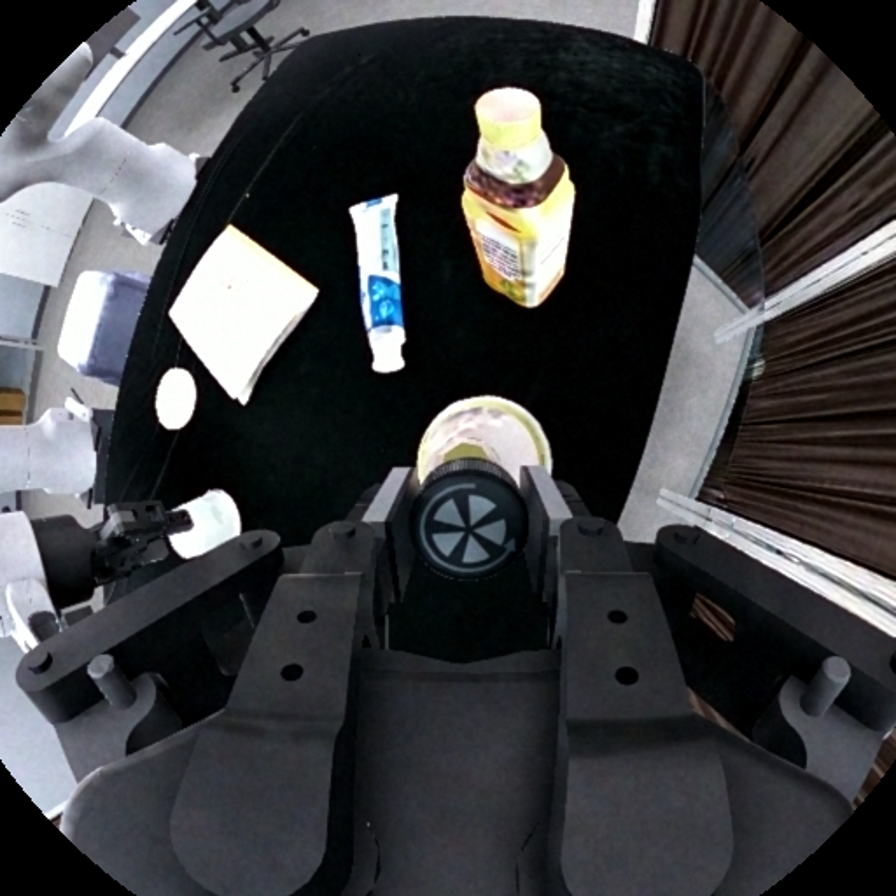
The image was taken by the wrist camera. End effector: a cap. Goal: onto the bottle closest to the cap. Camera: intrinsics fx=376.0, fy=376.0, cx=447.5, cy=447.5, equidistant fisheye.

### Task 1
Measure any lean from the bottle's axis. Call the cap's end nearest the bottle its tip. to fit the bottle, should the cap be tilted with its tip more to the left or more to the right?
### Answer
right

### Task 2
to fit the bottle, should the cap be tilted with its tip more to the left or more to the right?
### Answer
right

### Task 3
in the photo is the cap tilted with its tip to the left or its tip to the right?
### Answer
left

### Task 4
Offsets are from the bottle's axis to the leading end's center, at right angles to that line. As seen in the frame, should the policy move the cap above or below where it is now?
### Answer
Above

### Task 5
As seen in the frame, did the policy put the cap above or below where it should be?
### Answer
Below

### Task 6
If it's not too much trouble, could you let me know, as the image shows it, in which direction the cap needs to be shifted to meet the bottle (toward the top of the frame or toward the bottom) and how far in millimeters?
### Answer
Toward the top of the frame, 8.6 mm

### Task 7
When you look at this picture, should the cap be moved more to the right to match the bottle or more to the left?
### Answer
left

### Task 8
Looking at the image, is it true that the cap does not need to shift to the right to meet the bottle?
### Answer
Yes

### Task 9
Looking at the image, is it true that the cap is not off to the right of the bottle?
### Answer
No

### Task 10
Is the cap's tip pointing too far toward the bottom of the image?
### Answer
No

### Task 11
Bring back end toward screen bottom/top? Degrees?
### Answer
Toward screen top, 9.4°

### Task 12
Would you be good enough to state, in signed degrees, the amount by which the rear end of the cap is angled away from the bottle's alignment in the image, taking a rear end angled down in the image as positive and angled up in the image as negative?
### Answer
+9.4°
